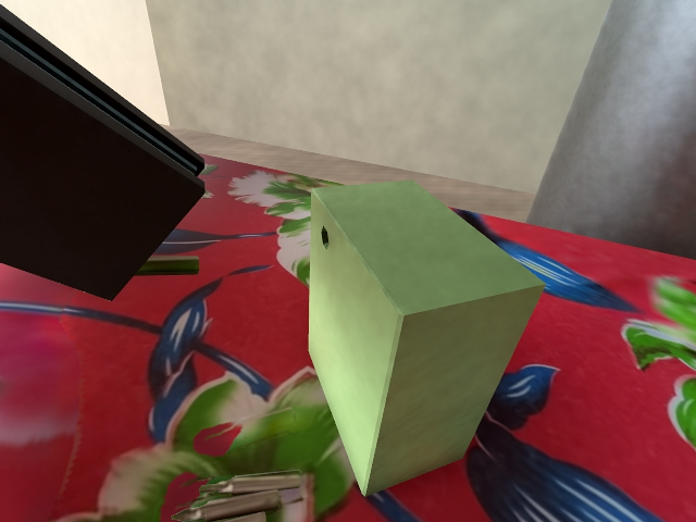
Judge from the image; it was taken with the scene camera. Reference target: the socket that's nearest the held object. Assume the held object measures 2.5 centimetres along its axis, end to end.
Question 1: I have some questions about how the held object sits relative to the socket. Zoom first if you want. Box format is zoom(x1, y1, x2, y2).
zoom(130, 120, 420, 410)
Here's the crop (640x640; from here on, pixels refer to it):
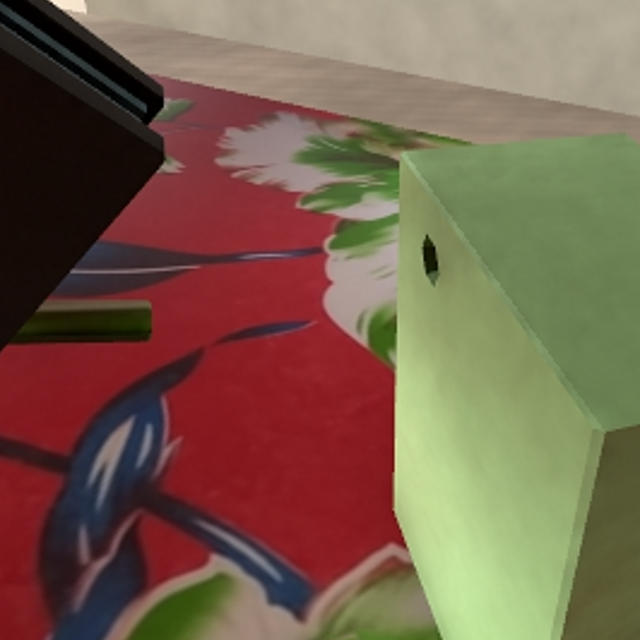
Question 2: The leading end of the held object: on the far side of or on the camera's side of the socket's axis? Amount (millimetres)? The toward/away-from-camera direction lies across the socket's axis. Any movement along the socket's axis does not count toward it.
Far side, 1 mm
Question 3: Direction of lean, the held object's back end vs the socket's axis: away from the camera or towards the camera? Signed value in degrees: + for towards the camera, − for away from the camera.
5
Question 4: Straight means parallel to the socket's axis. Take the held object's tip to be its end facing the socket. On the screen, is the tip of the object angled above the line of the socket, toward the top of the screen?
No
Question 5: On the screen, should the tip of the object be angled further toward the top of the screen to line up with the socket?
Yes
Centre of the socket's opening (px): [430, 260]
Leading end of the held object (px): [151, 320]
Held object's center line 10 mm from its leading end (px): [41, 322]
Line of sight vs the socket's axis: 74°
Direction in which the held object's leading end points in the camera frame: [0.91, -0.01, 0.41]
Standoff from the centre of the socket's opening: 30 mm
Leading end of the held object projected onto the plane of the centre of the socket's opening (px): [429, 281]
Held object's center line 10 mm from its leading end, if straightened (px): [44, 335]
